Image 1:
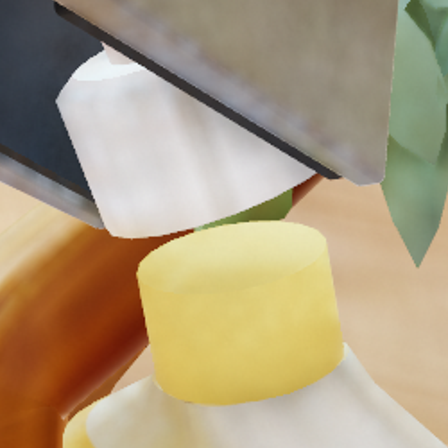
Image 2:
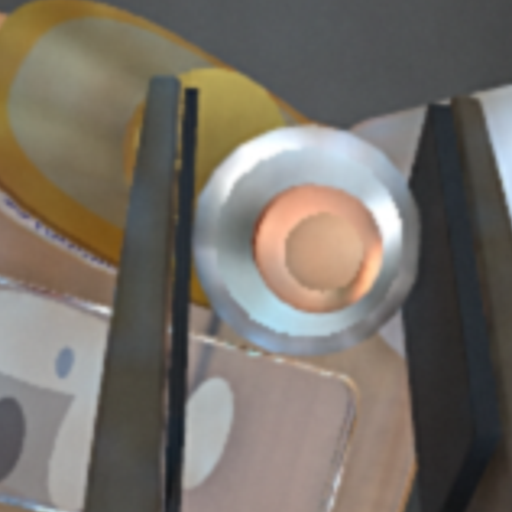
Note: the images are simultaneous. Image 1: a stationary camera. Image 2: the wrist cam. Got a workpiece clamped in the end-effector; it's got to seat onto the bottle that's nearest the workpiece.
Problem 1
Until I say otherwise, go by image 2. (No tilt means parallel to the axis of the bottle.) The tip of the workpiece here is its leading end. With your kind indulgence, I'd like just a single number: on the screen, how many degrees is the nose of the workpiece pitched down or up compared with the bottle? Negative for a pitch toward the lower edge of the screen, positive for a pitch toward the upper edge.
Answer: +2°
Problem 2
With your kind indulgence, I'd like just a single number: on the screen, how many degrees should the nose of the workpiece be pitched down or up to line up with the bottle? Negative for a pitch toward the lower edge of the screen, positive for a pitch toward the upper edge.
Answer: -2°
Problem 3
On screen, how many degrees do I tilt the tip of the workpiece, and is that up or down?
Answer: 2°, down
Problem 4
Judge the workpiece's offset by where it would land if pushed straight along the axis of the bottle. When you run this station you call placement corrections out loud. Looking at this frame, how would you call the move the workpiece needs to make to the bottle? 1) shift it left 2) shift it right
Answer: 1
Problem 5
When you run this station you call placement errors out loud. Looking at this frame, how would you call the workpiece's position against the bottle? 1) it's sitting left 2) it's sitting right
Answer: 2
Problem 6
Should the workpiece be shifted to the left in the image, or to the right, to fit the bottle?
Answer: It should be shifted to the left.
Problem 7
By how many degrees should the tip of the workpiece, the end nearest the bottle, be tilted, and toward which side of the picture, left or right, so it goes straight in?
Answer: 11° to the left
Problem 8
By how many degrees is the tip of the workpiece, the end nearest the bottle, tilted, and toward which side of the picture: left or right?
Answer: 11° to the right
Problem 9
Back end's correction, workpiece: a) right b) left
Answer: a
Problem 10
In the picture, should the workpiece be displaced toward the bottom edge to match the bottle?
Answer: No
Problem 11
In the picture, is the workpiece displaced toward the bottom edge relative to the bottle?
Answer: Yes
